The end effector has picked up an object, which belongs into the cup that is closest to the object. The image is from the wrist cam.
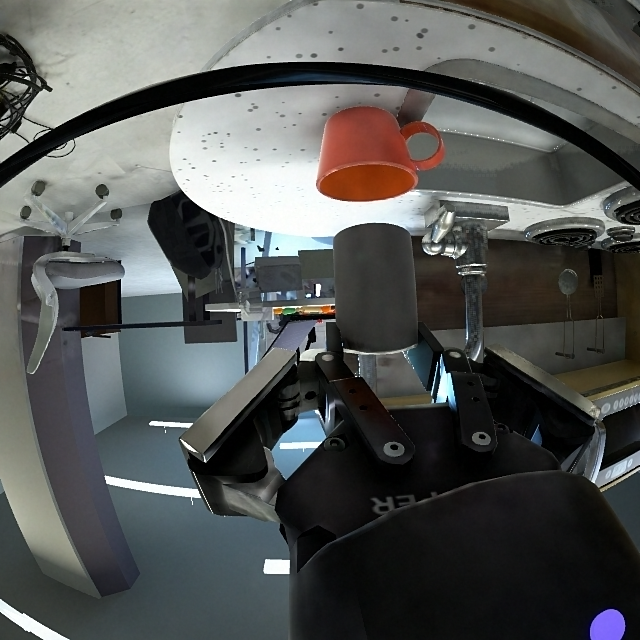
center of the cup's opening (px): (367, 185)
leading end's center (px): (371, 238)
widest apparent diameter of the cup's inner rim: 94 px
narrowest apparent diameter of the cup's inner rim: 36 px
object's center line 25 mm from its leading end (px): (374, 282)
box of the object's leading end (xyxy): [332, 221, 410, 252]
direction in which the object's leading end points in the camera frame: [-0.02, -0.99, 0.15]
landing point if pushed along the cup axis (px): (367, 185)
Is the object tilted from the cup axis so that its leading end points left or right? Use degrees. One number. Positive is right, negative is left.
0
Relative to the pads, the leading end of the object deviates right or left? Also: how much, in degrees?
1° left
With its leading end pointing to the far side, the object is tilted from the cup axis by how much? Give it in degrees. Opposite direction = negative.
10
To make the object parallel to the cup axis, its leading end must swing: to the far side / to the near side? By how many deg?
10° to the near side
